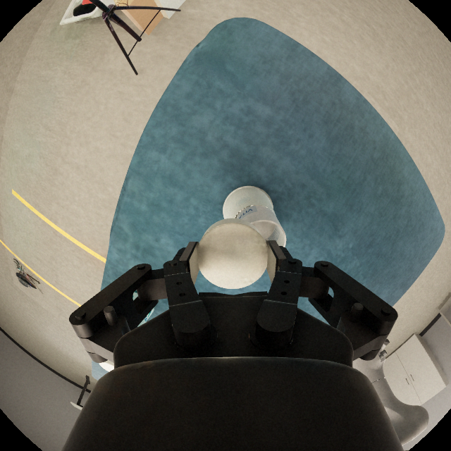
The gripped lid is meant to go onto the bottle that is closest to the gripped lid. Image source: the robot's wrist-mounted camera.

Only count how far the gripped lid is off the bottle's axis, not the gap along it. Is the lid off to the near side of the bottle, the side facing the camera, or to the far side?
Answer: near
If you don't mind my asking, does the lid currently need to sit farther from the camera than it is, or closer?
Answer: farther
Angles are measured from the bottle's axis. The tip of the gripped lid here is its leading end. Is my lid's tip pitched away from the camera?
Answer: Yes.
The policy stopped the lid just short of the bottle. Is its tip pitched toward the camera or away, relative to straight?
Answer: Its tip is pitched away from the camera.
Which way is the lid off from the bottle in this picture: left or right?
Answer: left
